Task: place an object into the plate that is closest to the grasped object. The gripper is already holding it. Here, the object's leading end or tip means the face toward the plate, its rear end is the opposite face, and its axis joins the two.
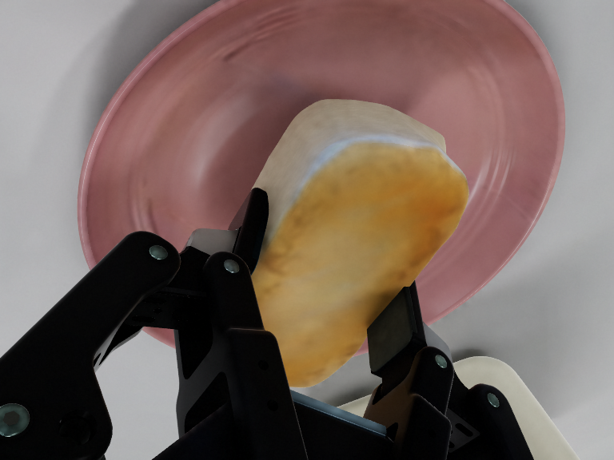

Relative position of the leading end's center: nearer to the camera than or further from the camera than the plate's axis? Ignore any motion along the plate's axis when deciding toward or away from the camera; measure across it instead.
Nearer

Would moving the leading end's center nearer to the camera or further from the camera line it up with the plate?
Further

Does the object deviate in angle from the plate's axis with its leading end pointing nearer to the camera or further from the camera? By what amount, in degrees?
5.6° further

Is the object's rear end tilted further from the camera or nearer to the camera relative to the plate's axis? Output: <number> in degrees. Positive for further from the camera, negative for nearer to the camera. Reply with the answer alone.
-5.6

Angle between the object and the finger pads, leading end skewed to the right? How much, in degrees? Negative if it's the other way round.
-12.8
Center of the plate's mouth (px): (339, 226)
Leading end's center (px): (310, 224)
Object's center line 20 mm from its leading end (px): (322, 255)
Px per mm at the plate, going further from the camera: 1.7
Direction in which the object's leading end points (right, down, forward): [-0.22, -0.57, 0.79]
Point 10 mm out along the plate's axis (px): (346, 242)
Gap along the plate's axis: 6.6 mm
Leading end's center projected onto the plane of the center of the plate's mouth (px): (306, 213)
